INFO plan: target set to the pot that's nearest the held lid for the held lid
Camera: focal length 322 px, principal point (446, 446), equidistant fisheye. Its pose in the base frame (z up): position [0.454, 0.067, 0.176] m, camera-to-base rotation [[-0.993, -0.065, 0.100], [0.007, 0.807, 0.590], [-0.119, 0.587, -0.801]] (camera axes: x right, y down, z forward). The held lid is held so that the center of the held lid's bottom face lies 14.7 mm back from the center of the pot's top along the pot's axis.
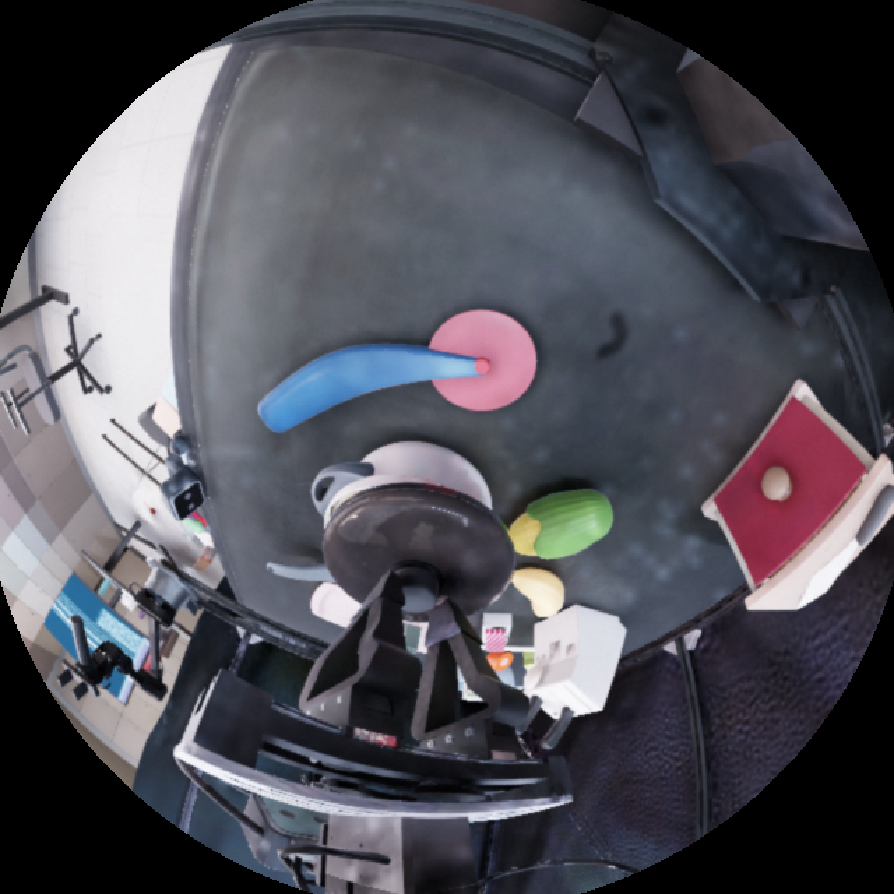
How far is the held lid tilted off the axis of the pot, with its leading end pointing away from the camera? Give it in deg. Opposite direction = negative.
10

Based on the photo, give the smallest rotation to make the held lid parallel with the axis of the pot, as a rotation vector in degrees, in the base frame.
[-10, 5, 0]

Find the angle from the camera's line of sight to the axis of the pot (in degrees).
56

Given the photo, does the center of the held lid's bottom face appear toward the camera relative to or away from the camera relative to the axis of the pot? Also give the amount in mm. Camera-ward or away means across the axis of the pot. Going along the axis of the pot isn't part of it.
13.8 mm toward

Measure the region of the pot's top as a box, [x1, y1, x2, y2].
[323, 486, 497, 593]

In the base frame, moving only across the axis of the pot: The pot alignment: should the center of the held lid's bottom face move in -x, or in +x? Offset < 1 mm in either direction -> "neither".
+x

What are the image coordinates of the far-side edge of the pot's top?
(399, 589)

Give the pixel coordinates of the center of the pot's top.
(407, 550)

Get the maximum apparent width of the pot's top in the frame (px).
177

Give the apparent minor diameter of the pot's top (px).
100

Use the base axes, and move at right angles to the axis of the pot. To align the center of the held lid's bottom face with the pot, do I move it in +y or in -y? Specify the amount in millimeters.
11.8 mm +y

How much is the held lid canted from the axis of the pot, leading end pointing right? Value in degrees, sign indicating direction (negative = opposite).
-3

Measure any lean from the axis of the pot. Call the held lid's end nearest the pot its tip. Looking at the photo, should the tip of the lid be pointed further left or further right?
It should be pointed further right.

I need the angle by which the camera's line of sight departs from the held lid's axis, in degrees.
47

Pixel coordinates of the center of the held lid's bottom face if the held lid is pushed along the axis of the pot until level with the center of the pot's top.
(422, 541)

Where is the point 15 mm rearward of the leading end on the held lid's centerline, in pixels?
(415, 580)

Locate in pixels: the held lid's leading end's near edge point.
(436, 483)

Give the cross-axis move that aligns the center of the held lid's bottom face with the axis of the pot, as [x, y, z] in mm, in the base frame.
[10.7, 11.8, 0.0]

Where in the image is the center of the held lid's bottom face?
(417, 561)

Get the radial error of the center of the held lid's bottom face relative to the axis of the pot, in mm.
15.9
